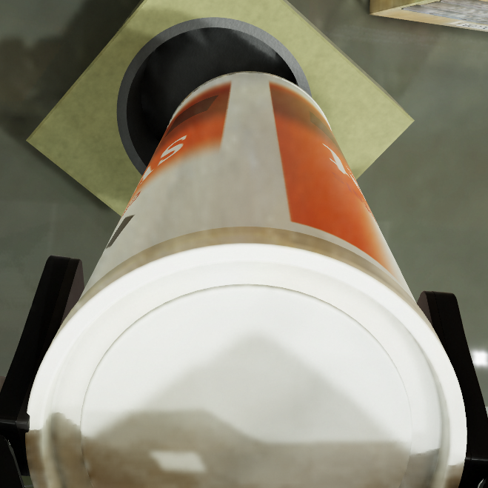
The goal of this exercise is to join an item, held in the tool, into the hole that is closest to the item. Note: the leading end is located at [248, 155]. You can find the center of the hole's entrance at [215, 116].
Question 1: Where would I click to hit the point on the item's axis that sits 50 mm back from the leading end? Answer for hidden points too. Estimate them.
[248, 194]
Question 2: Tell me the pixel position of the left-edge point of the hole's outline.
[126, 107]
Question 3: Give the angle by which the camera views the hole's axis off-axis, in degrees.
15°
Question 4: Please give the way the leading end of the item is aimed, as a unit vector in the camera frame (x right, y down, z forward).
[0.00, -0.22, 0.98]
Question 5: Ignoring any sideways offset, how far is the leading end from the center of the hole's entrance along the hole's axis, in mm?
Unclear from nearly end-on: about 0 to 25 mm. A look from the side would settle it.
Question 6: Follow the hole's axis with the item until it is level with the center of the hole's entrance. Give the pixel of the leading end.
[248, 153]
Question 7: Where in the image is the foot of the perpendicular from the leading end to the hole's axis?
[214, 117]
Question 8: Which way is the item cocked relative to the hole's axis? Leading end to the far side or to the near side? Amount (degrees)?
far side, 1°
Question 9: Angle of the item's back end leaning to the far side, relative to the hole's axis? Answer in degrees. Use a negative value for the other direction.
-1
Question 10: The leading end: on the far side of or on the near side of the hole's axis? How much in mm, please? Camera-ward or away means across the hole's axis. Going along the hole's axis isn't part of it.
far side, 15.9 mm
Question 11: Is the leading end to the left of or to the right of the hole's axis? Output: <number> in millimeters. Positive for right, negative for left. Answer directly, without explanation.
+16.5
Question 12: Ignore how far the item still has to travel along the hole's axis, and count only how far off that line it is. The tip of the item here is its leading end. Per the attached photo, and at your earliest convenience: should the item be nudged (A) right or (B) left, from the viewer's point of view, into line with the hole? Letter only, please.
B
